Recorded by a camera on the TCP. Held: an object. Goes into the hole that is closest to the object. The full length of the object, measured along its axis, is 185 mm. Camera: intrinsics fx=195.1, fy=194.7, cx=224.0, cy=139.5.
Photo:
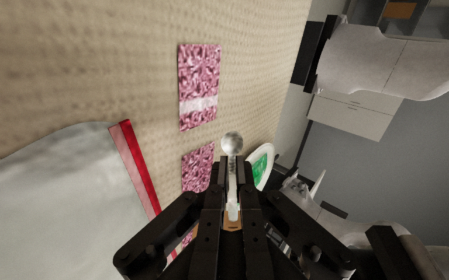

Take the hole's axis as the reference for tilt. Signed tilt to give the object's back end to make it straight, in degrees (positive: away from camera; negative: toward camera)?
+7°
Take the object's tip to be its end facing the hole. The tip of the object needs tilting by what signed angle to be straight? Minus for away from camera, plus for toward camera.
+7°
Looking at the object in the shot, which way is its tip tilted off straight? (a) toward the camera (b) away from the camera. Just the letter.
b
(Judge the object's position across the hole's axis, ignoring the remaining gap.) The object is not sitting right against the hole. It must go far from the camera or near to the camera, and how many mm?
Near to the camera, by 3.7 mm.
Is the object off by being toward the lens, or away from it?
Away from the lens, 3.7 mm.
